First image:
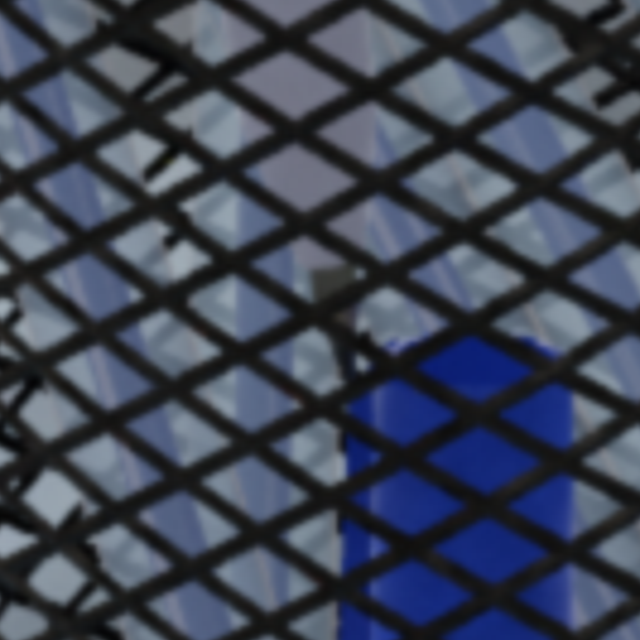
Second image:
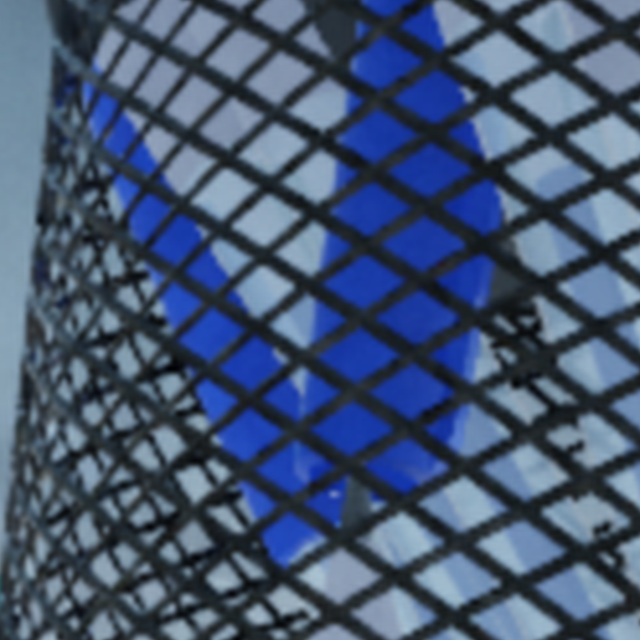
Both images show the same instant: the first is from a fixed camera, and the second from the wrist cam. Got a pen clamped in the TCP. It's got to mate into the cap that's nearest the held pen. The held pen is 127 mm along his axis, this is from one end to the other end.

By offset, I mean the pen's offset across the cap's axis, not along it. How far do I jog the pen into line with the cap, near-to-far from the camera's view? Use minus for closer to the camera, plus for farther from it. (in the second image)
+9 mm

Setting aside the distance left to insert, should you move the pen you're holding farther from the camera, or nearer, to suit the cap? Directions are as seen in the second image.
Farther

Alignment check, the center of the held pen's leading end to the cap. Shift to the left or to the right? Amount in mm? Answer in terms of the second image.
right, 1 mm

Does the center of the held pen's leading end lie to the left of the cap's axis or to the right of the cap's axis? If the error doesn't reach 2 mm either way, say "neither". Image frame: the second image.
neither

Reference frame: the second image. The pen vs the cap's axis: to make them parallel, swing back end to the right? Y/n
no

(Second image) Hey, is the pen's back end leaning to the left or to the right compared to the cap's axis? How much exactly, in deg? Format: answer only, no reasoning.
right, 7.6°

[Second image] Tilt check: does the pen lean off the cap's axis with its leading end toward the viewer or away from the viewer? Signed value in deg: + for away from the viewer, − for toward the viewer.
3.6
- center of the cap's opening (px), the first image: (474, 360)
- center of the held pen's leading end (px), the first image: (348, 379)
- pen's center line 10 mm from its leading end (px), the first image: (318, 174)
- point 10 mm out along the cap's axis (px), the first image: (475, 159)
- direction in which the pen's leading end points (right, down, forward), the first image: [0.16, 0.95, 0.26]
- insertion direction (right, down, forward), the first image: [0.03, 0.95, 0.32]
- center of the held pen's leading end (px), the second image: (357, 455)
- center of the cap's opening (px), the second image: (363, 480)
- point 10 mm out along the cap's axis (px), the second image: (343, 630)
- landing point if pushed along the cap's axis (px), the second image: (360, 427)
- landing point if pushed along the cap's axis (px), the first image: (348, 414)

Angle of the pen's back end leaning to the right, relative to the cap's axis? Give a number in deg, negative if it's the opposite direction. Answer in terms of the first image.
-8.0

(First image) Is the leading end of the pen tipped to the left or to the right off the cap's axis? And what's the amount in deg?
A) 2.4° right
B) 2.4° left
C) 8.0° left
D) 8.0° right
D
